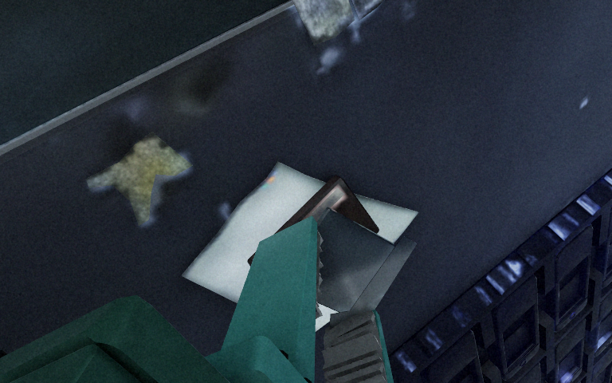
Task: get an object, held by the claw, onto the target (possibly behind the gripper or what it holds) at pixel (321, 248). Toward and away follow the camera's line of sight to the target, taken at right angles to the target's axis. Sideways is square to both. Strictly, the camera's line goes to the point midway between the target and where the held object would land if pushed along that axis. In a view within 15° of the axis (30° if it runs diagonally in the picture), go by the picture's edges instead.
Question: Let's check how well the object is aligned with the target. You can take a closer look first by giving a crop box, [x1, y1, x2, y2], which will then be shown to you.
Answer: [210, 100, 480, 370]
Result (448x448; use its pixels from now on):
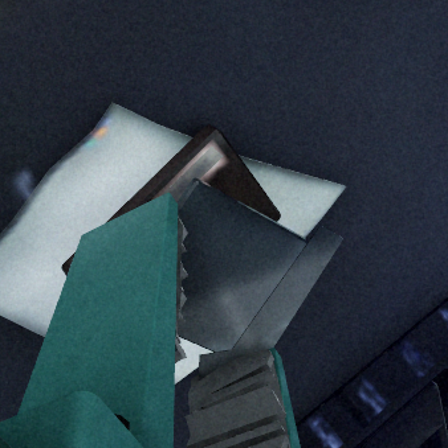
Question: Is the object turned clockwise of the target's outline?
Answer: No.
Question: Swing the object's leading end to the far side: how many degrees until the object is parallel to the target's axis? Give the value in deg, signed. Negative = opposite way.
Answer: -13
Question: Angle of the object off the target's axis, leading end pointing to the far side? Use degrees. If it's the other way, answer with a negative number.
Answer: 13
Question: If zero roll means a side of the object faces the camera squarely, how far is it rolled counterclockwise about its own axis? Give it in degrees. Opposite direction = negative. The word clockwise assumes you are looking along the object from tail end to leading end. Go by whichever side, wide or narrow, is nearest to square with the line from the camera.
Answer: 30
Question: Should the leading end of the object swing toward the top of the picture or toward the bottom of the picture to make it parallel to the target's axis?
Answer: down
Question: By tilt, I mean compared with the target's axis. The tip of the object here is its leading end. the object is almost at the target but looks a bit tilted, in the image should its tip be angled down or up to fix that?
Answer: its tip should be angled down.
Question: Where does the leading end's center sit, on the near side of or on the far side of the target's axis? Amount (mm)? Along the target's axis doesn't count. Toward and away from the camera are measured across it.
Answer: near side, 0.6 mm
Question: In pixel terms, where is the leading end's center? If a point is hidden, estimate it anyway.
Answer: (209, 269)
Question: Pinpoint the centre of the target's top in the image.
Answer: (184, 245)
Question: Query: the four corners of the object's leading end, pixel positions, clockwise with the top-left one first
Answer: (193, 175), (306, 237), (224, 351), (109, 301)
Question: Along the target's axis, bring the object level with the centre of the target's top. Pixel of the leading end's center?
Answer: (184, 244)
